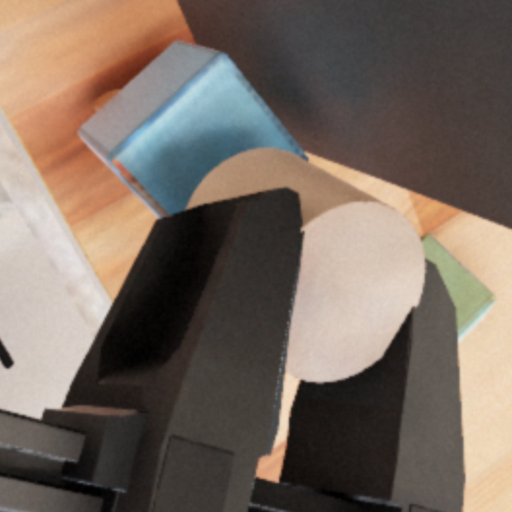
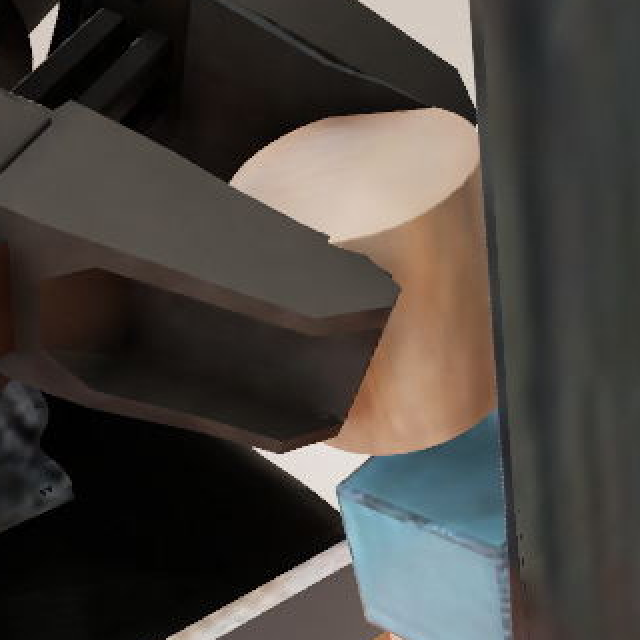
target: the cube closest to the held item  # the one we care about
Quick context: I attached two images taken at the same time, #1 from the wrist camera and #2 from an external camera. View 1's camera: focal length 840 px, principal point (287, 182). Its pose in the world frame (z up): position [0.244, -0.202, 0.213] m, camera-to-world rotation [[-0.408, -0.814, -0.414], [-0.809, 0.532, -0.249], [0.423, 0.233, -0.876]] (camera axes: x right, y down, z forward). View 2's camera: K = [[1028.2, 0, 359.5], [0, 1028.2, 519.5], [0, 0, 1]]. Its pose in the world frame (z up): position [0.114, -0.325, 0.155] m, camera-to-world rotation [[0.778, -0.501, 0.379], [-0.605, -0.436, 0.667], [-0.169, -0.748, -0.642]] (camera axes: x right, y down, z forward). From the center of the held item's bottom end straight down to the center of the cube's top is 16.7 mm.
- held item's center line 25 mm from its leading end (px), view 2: (359, 207)
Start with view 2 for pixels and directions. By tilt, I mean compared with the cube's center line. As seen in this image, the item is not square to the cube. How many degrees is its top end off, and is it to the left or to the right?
3 degrees, to the left
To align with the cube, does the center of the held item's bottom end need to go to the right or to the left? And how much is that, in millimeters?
right, 8 mm
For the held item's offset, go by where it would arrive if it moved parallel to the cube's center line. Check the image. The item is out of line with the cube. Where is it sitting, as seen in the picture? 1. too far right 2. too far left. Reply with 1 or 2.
2
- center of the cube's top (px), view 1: (215, 160)
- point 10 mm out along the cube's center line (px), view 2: (469, 399)
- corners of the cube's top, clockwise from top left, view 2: (328, 486), (453, 377), (625, 429), (504, 558)
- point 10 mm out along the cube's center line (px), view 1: (234, 172)
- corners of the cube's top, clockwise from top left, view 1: (104, 159), (223, 48), (314, 161), (207, 266)
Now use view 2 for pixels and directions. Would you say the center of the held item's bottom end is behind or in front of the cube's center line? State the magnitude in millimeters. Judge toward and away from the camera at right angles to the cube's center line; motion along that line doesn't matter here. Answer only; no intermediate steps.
in front, 3 mm
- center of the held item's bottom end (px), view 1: (255, 226)
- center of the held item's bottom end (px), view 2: (402, 378)
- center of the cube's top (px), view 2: (476, 457)
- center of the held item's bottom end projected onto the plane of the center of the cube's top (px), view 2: (419, 478)
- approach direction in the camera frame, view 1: [-0.42, -0.23, 0.88]
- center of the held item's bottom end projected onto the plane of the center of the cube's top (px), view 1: (222, 202)
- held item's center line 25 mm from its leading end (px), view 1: (330, 282)
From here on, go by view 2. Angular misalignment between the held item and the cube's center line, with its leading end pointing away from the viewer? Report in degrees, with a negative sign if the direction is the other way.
5
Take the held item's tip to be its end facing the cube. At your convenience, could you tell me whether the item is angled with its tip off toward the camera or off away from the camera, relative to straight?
Away
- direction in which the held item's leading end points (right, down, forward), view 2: [0.23, 0.68, 0.70]
